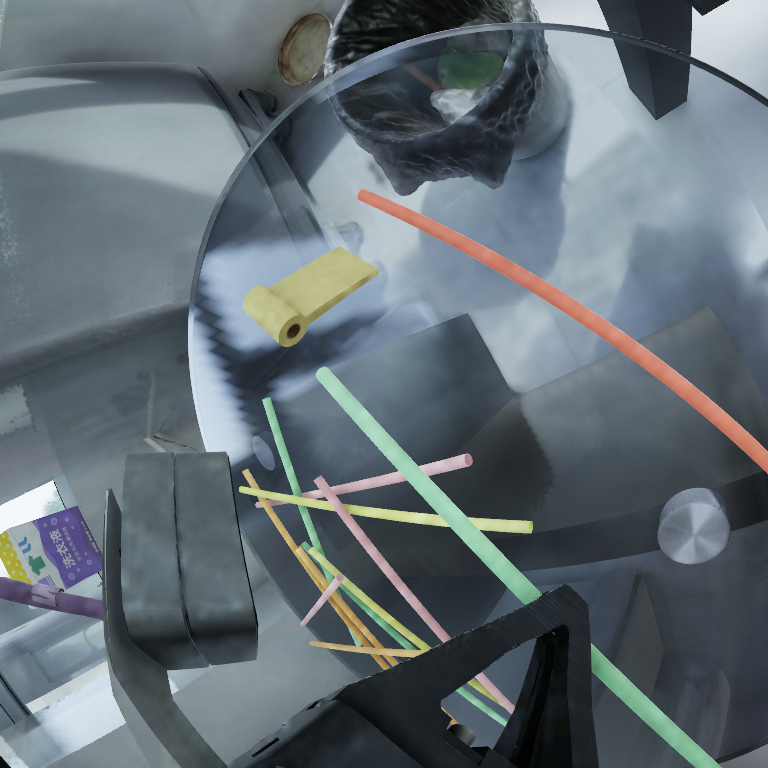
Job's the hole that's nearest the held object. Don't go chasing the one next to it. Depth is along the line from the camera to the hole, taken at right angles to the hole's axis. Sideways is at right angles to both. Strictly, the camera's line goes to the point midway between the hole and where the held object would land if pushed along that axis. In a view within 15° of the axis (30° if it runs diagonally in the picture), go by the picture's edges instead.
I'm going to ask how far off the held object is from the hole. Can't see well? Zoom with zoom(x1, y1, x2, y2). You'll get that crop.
zoom(270, 300, 400, 430)
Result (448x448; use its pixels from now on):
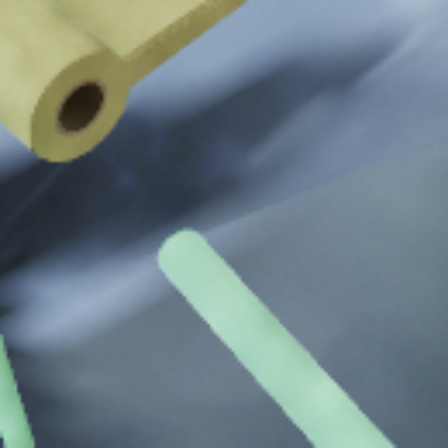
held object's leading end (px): [178, 250]
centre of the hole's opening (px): [81, 107]
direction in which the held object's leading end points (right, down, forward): [-0.62, -0.61, 0.49]
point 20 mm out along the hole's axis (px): [190, 199]
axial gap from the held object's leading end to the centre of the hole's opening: 17.9 mm
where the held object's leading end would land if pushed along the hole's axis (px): [85, 169]
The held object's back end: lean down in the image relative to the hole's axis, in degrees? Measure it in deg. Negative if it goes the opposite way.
6
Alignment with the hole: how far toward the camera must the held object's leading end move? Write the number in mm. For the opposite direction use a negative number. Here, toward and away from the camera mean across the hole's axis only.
8.7
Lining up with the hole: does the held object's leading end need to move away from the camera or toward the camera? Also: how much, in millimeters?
toward, 8.7 mm
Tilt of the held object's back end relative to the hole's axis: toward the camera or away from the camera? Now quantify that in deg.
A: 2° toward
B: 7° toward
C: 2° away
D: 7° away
B
